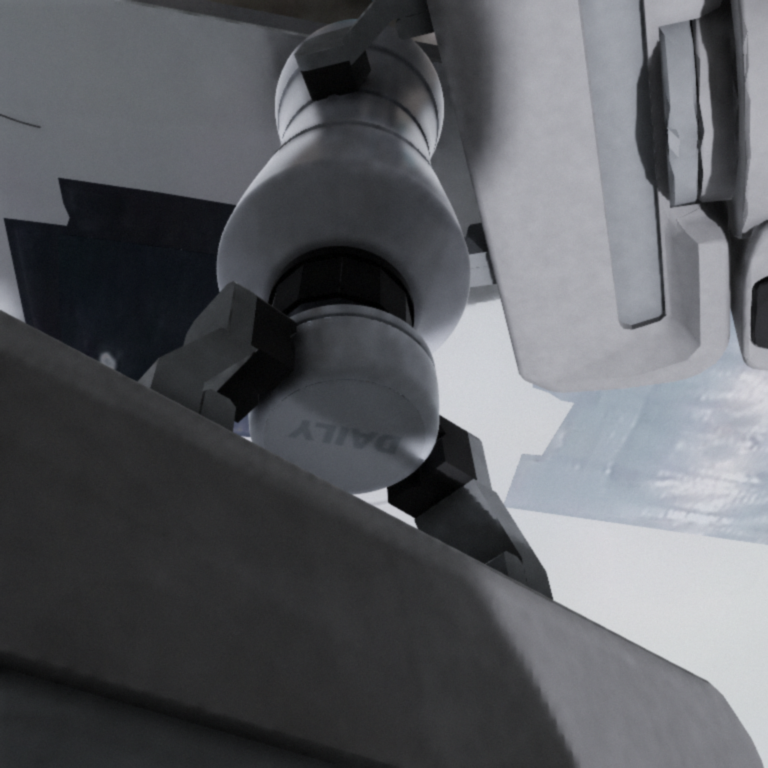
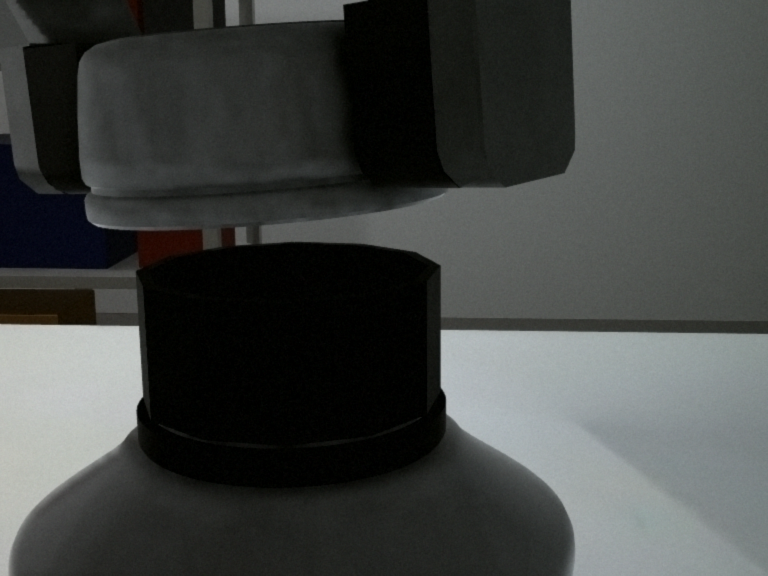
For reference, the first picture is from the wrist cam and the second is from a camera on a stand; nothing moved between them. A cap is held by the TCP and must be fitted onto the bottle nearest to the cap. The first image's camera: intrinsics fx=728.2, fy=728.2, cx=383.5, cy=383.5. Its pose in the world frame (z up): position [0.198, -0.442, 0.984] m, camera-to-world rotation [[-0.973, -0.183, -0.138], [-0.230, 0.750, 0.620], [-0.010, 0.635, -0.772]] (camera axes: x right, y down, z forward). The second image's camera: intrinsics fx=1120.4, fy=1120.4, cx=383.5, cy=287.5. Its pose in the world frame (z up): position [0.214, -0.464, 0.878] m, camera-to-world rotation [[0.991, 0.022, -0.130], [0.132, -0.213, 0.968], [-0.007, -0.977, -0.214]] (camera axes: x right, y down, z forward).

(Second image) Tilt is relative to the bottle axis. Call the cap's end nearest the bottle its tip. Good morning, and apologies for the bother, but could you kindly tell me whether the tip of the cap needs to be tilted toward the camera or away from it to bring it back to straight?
Away
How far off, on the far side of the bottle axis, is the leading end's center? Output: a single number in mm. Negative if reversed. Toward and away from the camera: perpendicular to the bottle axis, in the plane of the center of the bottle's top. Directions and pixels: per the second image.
0.3
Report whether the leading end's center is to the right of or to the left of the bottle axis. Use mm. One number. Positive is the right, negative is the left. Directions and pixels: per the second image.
-1.8
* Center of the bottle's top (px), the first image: (337, 356)
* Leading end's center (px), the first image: (343, 377)
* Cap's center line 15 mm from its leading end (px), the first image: (344, 426)
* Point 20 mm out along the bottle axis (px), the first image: (331, 415)
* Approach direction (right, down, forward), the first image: [0.01, -0.64, 0.77]
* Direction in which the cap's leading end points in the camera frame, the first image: [-0.05, -0.67, 0.74]
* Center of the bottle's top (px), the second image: (288, 267)
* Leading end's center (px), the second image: (270, 205)
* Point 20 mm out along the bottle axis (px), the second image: (284, 89)
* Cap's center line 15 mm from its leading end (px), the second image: (258, 70)
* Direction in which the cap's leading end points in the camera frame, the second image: [0.07, 0.98, 0.17]
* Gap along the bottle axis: 7.1 mm
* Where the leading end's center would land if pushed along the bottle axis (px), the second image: (272, 267)
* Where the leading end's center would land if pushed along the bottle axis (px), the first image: (345, 357)
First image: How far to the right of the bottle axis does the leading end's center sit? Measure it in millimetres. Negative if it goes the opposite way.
1.8
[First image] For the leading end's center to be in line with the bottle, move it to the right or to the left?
Left
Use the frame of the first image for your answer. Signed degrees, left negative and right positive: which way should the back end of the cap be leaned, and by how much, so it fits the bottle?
-4°
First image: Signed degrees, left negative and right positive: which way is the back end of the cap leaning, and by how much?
+4°
